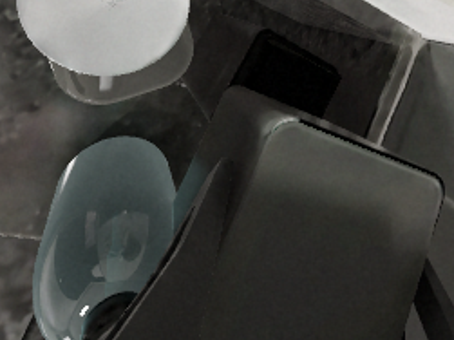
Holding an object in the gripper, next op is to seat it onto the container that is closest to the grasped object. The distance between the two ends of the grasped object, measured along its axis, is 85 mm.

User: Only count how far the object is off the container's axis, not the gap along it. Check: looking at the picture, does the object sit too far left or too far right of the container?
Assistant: Too far left
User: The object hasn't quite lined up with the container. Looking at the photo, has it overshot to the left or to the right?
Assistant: It has overshot to the left.
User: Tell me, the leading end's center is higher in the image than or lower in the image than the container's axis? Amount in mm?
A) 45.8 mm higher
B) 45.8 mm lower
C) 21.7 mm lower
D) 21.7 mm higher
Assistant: C
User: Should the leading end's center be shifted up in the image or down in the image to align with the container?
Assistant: Up
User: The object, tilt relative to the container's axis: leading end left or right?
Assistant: Right
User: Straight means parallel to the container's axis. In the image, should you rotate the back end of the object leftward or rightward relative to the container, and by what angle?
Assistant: Rightward, 6°
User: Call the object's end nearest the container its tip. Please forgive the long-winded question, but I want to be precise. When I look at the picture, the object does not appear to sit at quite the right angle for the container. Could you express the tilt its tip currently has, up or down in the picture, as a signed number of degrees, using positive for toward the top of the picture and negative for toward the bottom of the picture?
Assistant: -9°
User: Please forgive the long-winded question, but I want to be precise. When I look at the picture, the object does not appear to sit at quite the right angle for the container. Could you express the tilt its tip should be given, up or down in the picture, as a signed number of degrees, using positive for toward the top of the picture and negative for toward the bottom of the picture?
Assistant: +9°
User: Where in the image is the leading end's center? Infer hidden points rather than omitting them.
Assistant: [262, 166]
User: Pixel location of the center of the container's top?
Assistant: [285, 99]
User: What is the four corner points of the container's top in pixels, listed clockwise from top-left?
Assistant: [270, 33], [343, 75], [299, 160], [217, 127]
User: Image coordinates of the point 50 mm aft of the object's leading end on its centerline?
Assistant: [294, 208]
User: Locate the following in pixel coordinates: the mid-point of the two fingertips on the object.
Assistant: [314, 197]
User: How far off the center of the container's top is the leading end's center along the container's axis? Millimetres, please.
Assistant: 30.5 mm
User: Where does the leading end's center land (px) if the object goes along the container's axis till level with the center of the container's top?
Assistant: [243, 143]
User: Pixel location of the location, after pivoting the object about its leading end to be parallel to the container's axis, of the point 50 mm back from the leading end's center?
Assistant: [307, 225]
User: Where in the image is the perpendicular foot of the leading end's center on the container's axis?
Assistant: [308, 116]
